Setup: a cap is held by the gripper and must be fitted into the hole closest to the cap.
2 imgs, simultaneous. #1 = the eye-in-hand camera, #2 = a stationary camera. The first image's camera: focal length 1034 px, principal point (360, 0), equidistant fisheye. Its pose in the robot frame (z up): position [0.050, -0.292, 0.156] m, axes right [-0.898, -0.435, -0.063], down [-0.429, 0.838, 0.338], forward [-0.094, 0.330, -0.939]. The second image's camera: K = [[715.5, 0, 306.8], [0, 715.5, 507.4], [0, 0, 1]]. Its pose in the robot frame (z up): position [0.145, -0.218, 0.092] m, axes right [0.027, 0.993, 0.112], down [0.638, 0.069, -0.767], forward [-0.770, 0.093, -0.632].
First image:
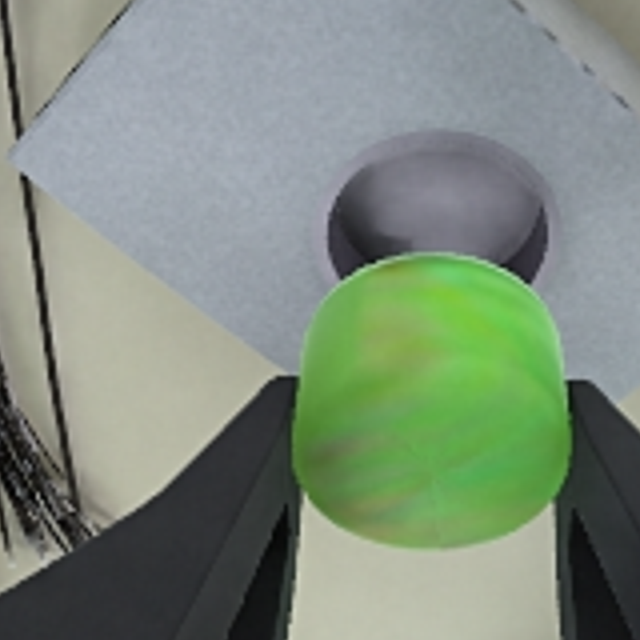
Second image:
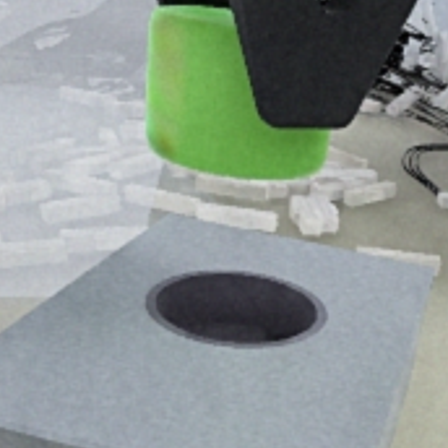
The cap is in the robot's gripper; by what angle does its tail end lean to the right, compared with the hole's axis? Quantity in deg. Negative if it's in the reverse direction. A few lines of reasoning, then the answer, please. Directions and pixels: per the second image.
Leading end at (237, 153)
10 mm back along its center line: (241, 86)
If it were straight, that would be at (240, 86)
The difference has a component of 1.3 px to the right
At about 6.3 px/mm, that's 1.3 / 6.3 = 0.2 mm
Its tail end leans asin(0.2 / 10) = 1° that way, so its leading end points to the left
Final answer: +1

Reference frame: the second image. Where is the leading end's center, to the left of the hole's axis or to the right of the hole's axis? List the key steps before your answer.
Leading end at (237, 153), hole at (237, 305)
Gap along the axis ≈ 27.7 mm
Pushed straight in, it lands at (229, 308)
Its miss has a component of 7.6 px to the left
Scale that way ≈ 5.18 px/mm
Offset = 7.6 / 5.18 = 1.5 mm
Final answer: Left
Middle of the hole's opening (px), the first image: (437, 240)
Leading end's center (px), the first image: (431, 353)
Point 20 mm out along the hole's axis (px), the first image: (437, 327)
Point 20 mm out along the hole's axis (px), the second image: (243, 199)
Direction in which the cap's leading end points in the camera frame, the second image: [-0.13, 0.77, 0.62]
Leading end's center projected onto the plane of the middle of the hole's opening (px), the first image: (432, 229)

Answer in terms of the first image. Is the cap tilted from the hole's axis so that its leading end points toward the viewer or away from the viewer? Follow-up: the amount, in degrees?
Toward, 1°

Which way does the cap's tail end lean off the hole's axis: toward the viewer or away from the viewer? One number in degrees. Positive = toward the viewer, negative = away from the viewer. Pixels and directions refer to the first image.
-1
